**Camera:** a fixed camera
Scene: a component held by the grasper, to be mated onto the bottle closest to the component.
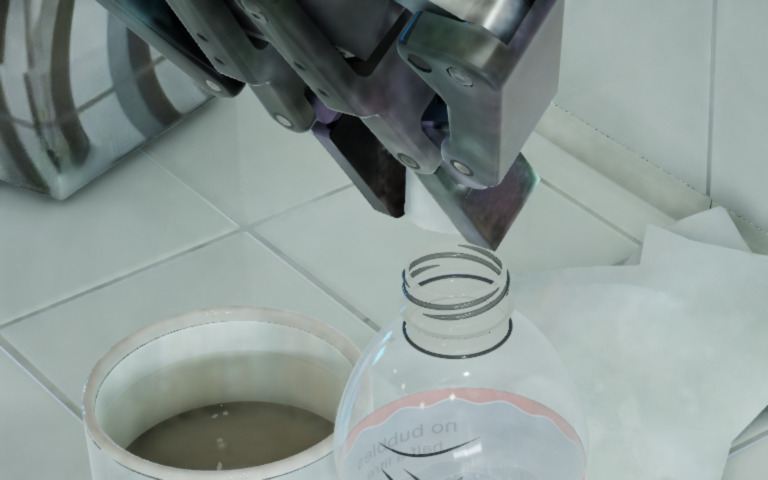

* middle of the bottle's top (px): [455, 266]
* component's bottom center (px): [459, 211]
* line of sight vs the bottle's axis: 57 degrees
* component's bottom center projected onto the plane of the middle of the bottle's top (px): [460, 256]
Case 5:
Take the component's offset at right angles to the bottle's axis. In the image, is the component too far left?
No
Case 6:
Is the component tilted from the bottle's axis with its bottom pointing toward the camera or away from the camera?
toward
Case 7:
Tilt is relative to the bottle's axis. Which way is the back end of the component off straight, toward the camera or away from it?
Away from the camera, by 8°.
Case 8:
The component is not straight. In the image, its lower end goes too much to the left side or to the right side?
left
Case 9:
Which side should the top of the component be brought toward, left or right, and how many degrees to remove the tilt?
Left, 2°
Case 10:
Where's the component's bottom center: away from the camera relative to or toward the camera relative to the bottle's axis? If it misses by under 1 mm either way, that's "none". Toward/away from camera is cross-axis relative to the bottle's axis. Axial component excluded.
away
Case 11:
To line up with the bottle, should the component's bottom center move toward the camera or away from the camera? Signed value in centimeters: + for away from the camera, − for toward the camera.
-0.43
